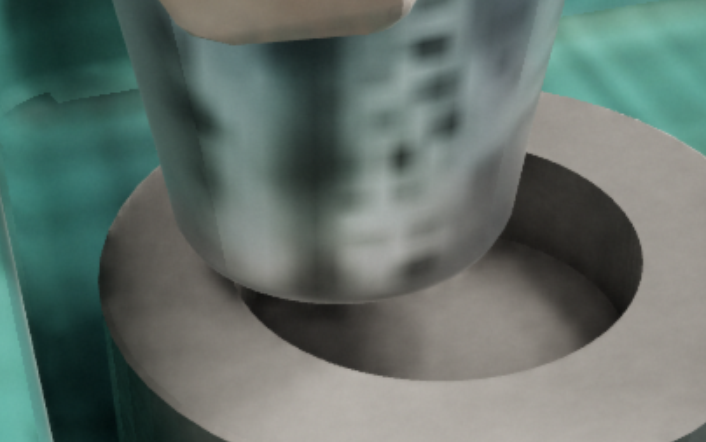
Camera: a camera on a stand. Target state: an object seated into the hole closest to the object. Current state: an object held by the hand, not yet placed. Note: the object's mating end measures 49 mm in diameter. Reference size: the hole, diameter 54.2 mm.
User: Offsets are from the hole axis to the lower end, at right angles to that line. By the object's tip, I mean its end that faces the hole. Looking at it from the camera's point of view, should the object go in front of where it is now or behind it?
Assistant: front
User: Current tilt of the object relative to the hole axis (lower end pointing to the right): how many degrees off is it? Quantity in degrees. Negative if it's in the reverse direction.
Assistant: -0.1
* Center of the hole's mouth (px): (432,248)
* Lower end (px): (341,208)
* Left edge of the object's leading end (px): (179,208)
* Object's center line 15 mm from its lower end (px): (339,113)
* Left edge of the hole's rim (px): (229,248)
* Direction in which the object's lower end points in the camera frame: [0.08, 0.80, 0.60]
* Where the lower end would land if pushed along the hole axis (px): (341,236)
